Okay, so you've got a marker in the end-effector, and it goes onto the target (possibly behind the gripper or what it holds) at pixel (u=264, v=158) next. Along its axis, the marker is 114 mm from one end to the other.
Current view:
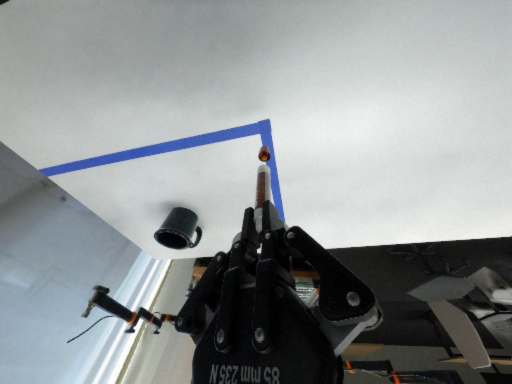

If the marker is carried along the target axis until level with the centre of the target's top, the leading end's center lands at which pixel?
(264, 159)
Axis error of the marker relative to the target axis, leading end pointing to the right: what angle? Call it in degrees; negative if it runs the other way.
0
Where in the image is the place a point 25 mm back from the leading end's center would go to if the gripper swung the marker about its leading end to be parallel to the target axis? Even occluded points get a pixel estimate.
(263, 180)
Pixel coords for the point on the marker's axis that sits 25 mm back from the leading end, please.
(263, 180)
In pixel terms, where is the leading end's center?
(263, 169)
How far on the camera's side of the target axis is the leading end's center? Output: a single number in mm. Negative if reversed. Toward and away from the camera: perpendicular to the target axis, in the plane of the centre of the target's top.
-1.9
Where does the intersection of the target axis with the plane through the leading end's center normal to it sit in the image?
(264, 168)
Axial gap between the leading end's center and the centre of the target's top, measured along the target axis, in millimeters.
Unclear from this far: about 21 to 47 mm. A closer look would help.
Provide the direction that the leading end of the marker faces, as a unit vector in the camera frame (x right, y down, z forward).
[0.05, -0.65, 0.76]
